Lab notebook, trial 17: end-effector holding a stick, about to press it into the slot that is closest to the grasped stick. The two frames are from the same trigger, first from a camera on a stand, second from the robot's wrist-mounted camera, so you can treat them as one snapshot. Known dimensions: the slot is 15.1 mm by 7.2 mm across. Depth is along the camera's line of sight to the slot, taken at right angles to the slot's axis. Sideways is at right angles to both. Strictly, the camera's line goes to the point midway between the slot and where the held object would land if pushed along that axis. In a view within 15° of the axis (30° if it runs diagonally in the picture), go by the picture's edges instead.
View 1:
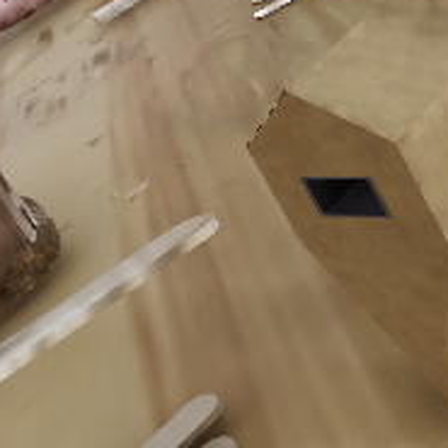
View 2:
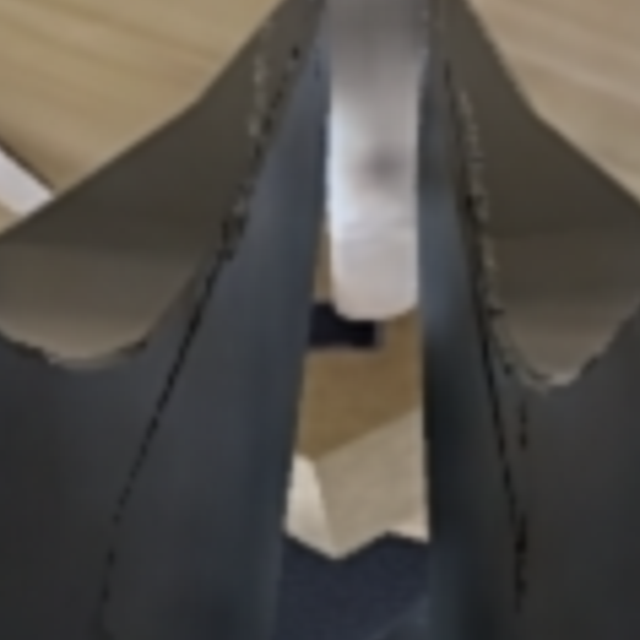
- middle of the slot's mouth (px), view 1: (344,197)
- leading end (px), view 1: (211,218)
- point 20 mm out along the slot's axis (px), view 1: (266,278)
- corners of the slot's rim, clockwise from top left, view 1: (304,179), (367,179), (387,215), (323,214)
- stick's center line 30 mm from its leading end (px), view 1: (48,329)
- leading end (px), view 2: (375,314)
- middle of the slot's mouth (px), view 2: (318,325)
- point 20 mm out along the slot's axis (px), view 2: (301,242)
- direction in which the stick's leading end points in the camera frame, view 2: [0.01, 0.63, 0.78]
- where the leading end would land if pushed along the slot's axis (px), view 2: (385,383)
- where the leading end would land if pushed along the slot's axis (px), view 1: (281,151)

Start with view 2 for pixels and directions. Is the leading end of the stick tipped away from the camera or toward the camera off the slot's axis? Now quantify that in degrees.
away, 8 degrees

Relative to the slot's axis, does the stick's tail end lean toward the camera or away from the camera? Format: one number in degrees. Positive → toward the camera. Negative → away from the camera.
+8

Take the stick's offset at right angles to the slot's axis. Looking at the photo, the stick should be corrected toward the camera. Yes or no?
No

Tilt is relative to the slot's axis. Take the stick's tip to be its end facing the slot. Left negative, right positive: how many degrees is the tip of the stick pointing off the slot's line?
-3°

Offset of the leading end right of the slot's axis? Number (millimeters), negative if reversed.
+7

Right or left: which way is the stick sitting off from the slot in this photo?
right
